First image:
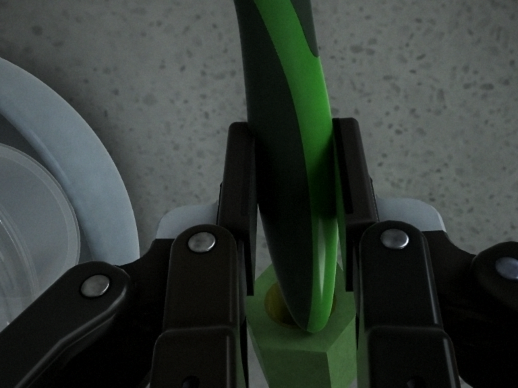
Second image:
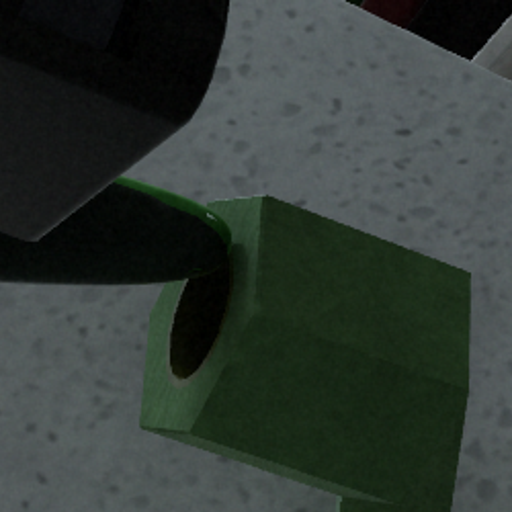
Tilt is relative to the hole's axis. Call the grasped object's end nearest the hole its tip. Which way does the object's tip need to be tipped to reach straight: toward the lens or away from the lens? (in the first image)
Away from the lens, by 16°.

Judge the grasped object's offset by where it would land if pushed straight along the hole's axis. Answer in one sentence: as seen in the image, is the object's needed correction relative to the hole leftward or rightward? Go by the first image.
Its needed correction is leftward.

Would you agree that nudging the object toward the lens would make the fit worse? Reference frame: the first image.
Yes

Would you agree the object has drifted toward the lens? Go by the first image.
Yes

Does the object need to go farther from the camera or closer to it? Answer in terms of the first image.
Farther from the camera, by 10.6 mm.
